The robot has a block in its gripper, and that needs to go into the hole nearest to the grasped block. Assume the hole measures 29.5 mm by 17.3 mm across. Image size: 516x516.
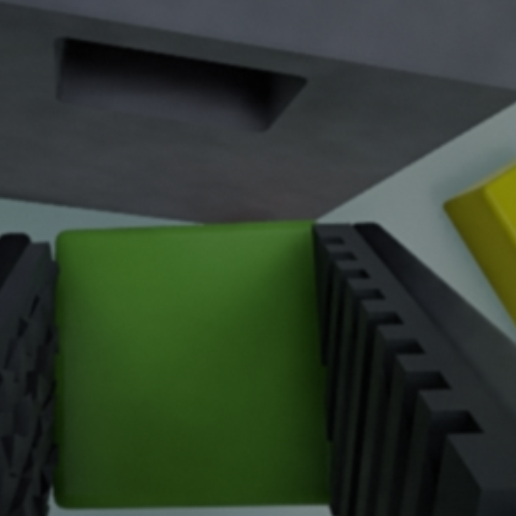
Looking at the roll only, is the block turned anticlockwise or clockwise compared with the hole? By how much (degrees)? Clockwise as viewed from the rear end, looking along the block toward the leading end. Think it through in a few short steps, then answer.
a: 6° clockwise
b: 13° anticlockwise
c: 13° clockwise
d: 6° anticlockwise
Across its leading end, its midline runs from (68, 244) to (311, 234)
Matched to the hole, that would run from (65, 238) to (304, 240)
So it's rolled about 13° anticlockwise
Final answer: b
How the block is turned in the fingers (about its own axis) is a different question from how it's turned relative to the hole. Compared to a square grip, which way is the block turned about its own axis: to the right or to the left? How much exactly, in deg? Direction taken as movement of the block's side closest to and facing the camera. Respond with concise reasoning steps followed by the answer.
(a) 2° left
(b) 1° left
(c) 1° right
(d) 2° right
Across its leading end, its midline runs from (68, 244) to (311, 234)
Square in the fingers, that would run from (68, 243) to (311, 235)
So it's rolled about 2° to the left
Final answer: a
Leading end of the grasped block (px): (189, 239)
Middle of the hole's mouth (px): (173, 91)
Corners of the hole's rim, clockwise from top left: (53, 35), (311, 77), (264, 133), (56, 102)
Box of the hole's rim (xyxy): [53, 35, 311, 133]
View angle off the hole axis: 64°
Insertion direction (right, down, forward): [0.09, -0.98, 0.17]
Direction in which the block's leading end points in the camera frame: [-0.03, -0.98, 0.18]
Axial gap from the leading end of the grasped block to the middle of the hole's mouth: 19.1 mm
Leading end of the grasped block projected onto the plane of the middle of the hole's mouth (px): (201, 90)
